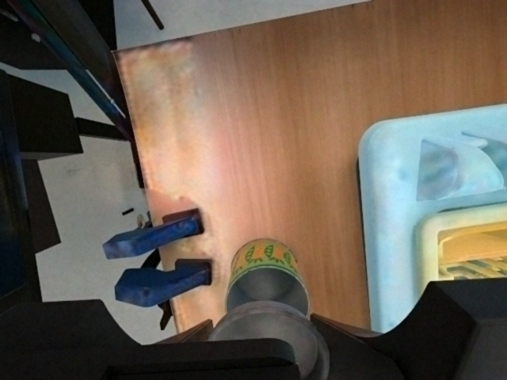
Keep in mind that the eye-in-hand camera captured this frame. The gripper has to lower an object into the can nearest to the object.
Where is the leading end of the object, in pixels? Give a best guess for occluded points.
(263, 348)
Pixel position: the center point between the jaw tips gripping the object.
(259, 322)
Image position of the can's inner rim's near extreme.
(264, 267)
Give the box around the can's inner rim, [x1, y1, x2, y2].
[226, 268, 307, 342]
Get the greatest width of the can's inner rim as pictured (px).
82 px
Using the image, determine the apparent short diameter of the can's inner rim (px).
74 px
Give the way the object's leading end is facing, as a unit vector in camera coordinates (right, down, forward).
[-0.01, -0.19, 0.98]
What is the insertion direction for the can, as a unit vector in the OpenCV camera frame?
[0.01, -0.14, 0.99]
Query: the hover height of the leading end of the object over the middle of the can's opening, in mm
44.9 mm
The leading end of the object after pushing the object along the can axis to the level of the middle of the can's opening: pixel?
(261, 297)
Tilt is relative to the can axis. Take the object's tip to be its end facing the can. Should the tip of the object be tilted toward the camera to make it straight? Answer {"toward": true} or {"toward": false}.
{"toward": false}
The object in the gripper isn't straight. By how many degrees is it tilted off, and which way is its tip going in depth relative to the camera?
3°, tip toward the camera
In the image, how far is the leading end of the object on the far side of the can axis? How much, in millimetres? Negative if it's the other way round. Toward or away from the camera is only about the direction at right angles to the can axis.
-7.1
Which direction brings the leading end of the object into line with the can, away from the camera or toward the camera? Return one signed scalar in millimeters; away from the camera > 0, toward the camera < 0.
7.1
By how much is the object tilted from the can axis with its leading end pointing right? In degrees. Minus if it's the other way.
-1
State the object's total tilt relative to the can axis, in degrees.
3°
